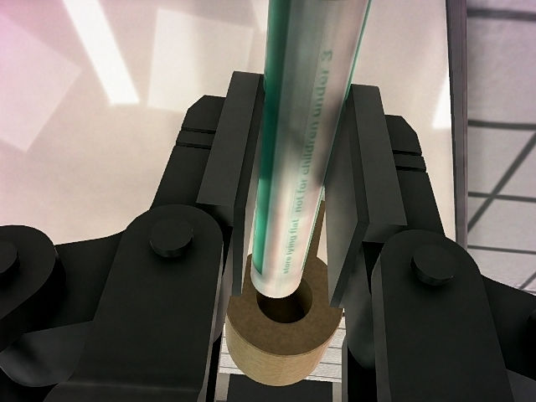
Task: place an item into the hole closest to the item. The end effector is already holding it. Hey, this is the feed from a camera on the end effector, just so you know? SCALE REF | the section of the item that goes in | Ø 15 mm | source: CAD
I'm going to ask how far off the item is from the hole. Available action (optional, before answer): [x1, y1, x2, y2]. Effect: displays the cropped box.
[120, 140, 340, 360]
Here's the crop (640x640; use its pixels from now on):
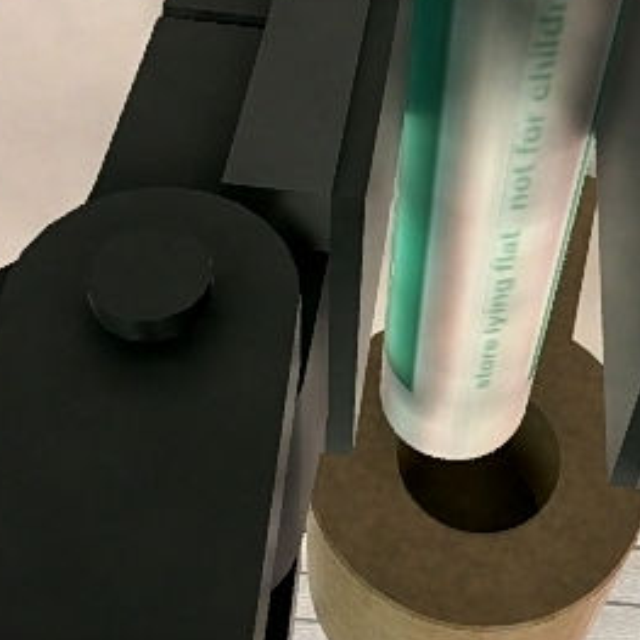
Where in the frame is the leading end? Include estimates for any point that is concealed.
x=452, y=398
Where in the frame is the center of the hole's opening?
x=479, y=454
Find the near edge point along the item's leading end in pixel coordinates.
x=438, y=463
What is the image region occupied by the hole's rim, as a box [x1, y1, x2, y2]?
[396, 380, 560, 534]
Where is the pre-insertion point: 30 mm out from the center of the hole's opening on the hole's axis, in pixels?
x=509, y=322
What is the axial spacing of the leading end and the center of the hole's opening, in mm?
17
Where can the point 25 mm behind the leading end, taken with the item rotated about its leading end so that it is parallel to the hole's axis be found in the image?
x=475, y=267
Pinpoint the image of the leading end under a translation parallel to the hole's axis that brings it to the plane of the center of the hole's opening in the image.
x=440, y=468
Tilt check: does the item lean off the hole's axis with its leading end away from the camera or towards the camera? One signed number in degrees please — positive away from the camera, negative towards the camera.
-2
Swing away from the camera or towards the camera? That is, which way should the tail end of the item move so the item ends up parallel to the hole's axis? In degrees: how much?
2° towards
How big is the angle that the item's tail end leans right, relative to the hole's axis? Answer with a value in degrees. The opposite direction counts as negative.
-1
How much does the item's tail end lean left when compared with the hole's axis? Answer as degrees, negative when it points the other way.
1
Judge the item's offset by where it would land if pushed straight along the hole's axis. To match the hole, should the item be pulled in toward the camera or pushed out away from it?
Pushed out
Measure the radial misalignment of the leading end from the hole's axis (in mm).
5
